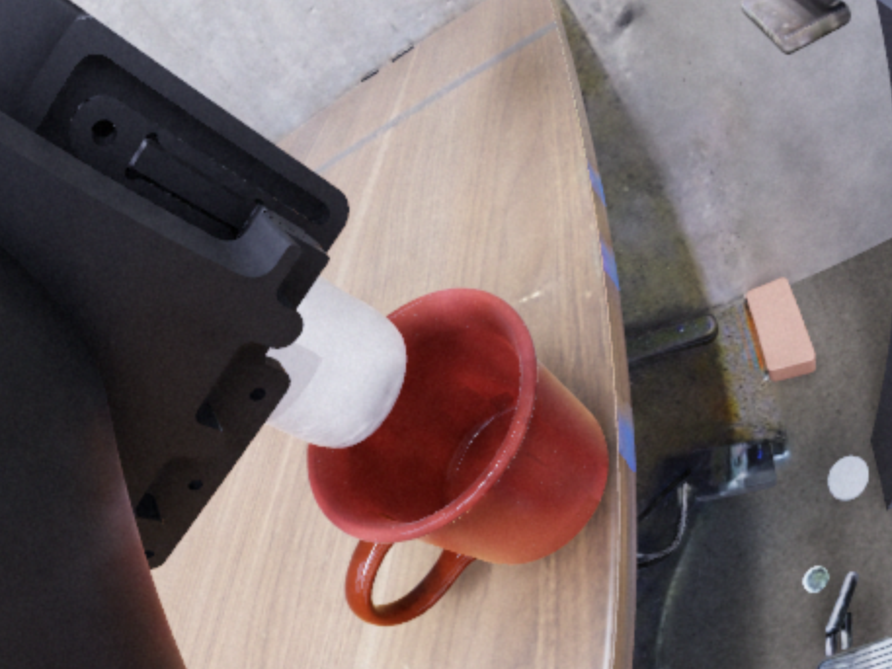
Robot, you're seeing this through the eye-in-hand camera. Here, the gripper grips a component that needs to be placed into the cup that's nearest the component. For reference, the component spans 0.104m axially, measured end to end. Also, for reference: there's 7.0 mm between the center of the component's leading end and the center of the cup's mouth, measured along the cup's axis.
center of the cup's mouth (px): (403, 402)
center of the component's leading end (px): (367, 388)
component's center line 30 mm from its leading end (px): (293, 350)
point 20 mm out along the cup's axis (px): (362, 375)
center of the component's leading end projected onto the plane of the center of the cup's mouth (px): (381, 397)
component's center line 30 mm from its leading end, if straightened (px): (302, 343)
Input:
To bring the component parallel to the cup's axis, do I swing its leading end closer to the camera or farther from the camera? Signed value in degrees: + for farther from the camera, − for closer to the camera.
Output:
6
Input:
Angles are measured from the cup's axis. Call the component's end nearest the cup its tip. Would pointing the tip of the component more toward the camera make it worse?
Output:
Yes
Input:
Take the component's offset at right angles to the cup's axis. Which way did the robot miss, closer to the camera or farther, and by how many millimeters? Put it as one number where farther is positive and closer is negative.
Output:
+11.4 mm
